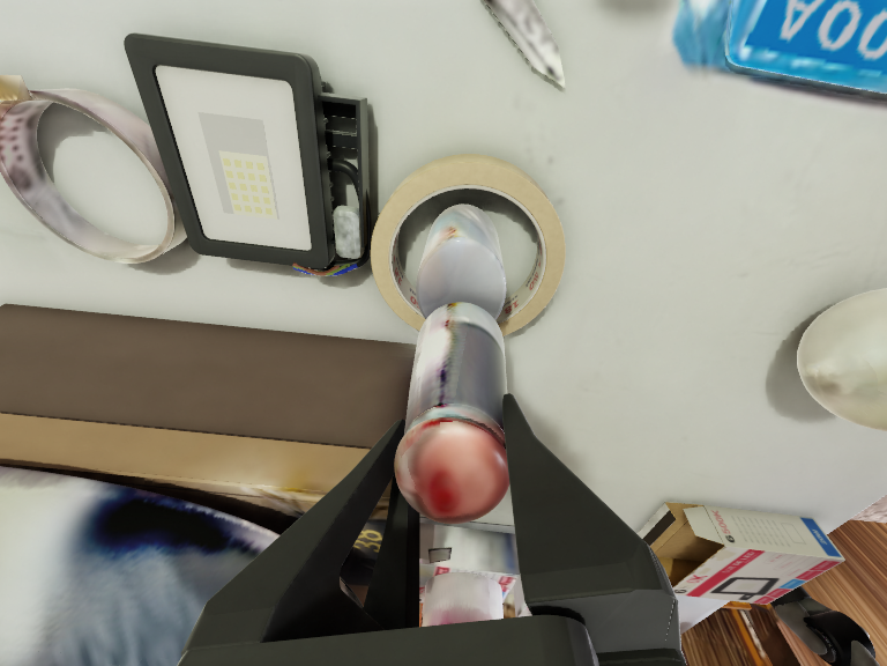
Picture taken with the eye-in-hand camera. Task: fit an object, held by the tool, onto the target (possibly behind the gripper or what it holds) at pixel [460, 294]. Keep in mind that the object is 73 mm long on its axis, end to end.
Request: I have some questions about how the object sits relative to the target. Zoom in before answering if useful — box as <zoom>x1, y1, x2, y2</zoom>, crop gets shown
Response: <zoom>330, 160, 740, 570</zoom>
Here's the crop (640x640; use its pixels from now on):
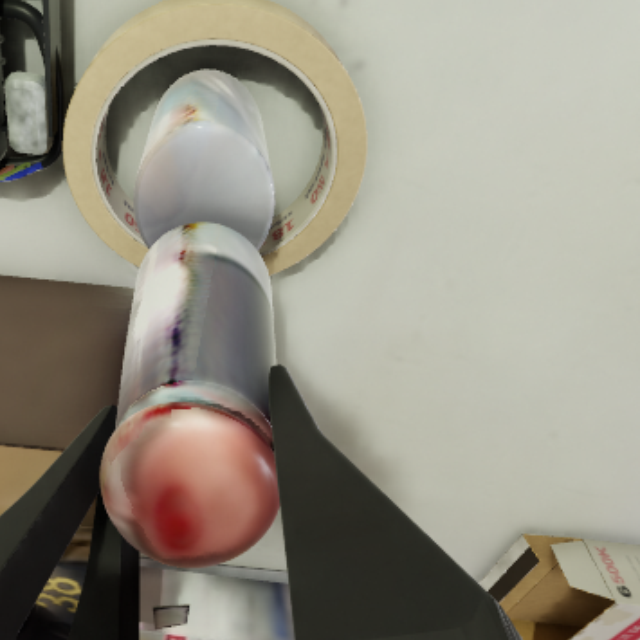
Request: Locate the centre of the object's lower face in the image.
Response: [202, 296]
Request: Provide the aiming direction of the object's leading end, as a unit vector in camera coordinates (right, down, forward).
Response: [0.06, -0.54, 0.84]
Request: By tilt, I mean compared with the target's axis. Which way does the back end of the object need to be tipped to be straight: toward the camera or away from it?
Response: The back end needs to be tipped away from the camera.
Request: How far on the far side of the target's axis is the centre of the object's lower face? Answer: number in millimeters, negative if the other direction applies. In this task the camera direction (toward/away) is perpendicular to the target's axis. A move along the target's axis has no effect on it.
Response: 26
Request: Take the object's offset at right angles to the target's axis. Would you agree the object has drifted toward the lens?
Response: No
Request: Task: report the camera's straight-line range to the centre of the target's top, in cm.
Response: 15.7 cm
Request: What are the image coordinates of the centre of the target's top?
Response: [203, 209]
